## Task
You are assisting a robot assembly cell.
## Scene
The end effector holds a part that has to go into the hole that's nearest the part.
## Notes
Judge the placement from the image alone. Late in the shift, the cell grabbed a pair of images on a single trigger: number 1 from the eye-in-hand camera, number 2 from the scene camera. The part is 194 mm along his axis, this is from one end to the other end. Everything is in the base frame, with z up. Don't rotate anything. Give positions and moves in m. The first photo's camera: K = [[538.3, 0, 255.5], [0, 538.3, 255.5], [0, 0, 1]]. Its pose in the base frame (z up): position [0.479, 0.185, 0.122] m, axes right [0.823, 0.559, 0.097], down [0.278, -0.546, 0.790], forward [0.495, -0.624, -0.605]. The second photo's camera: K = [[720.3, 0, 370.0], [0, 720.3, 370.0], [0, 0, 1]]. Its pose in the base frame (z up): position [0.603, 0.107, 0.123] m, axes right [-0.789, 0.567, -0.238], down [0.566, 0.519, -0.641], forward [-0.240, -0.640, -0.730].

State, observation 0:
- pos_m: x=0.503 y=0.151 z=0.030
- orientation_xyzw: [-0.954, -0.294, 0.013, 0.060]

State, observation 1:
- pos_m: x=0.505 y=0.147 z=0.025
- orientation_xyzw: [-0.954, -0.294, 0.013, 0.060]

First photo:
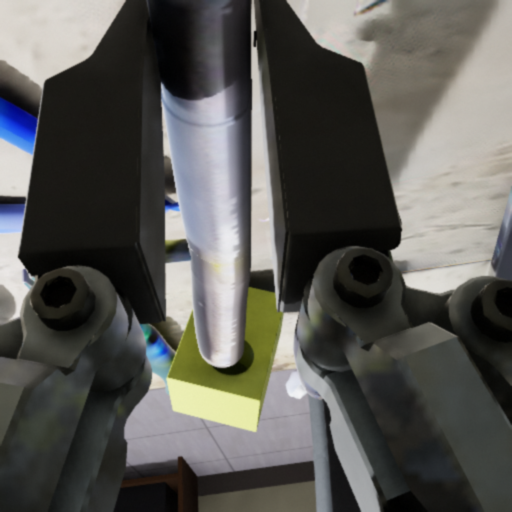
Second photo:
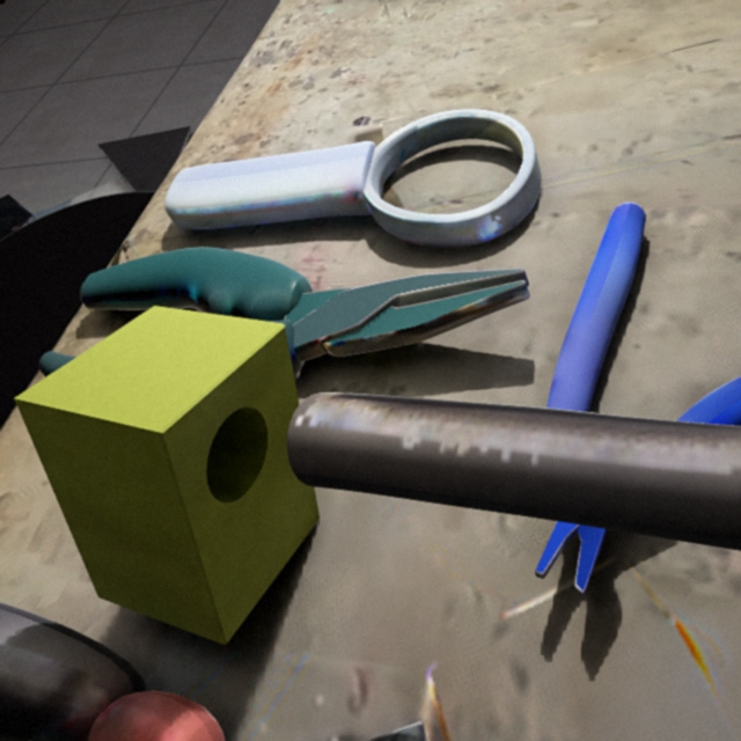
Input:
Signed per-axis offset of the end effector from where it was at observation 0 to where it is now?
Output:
x=0.002 y=-0.004 z=-0.005
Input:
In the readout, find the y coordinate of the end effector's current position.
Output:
0.147
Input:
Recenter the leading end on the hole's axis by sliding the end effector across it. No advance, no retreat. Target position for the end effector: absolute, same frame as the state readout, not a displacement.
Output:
x=0.509 y=0.149 z=0.020
